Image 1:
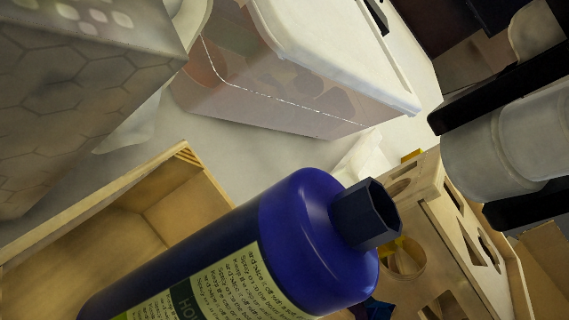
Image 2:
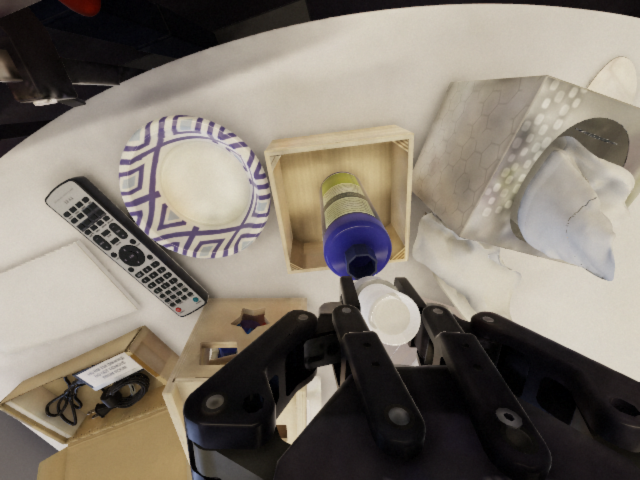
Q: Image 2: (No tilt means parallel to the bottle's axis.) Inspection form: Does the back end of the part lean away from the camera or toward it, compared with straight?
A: The back end leans 29.8° toward the camera.
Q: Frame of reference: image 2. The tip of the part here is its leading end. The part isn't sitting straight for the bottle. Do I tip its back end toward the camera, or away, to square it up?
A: Away
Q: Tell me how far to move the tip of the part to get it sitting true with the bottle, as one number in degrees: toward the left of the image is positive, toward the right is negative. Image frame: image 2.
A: -8.0°
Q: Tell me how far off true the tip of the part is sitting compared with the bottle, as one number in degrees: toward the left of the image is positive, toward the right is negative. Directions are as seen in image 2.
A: 8.0°
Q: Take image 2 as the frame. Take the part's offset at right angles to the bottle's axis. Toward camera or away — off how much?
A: 2.1 mm away from the camera.
